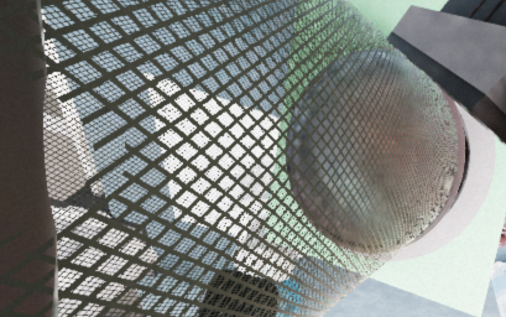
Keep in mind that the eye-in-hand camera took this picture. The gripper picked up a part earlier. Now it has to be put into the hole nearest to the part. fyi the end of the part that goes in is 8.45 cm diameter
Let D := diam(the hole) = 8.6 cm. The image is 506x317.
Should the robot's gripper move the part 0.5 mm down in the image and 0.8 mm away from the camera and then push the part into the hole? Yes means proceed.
No. That move goes the wrong way. Swing the part's back end 9.6° toward the camera, pivoting on its leading end. Shift the part 0.5 mm down in the image and 0.8 mm toward the camera. Then slide it straight in.
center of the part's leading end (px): (360, 153)
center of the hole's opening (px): (376, 155)
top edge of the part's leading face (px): (366, 51)
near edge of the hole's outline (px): (469, 162)
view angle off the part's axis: 30.5°
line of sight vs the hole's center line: 17.3°
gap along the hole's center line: 20.9 mm
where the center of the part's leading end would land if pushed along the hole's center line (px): (375, 154)
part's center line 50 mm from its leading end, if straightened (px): (289, 148)
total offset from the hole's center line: 1.0 mm
